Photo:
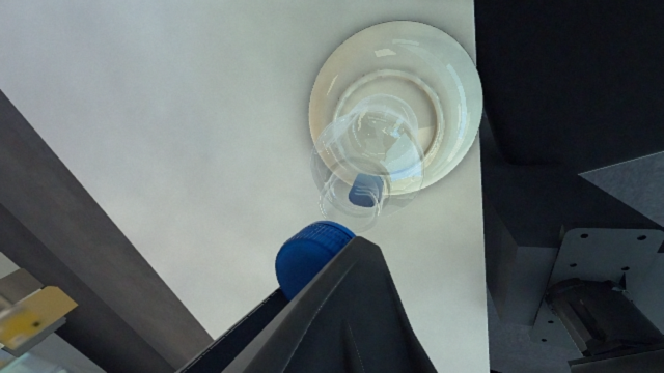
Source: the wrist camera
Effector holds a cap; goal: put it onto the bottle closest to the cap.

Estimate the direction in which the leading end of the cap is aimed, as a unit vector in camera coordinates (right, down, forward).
[0.48, -0.24, 0.85]

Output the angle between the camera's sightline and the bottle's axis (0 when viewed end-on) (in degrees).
36°

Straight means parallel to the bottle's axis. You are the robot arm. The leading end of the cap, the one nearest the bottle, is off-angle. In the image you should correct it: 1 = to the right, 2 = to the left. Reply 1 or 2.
2

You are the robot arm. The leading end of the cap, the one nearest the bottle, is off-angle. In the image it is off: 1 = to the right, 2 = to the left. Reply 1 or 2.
1

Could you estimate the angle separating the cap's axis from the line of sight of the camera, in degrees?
43°

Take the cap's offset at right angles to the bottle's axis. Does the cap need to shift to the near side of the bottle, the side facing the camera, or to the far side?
near

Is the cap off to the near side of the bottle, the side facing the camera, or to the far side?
far

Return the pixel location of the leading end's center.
(332, 257)

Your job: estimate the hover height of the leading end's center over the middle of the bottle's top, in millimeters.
14 mm

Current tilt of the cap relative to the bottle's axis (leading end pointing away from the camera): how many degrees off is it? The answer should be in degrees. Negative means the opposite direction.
+8

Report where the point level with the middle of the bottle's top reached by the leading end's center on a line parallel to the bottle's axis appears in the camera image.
(341, 234)

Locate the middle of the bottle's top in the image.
(348, 208)

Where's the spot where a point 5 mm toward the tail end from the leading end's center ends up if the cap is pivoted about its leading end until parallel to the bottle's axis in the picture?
(328, 267)

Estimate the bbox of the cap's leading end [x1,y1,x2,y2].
[299, 219, 371, 294]
